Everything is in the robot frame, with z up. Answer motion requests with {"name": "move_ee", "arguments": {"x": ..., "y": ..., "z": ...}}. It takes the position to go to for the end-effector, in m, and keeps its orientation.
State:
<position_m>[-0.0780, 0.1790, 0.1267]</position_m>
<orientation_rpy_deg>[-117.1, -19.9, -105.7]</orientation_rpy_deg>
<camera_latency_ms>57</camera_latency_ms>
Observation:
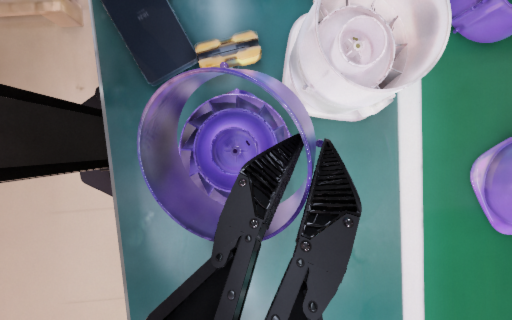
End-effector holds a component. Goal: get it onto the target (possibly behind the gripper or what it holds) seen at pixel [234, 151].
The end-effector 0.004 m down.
{"name": "move_ee", "arguments": {"x": -0.0780, "y": 0.1790, "z": 0.1227}}
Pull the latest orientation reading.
[-117.1, -19.9, -105.7]
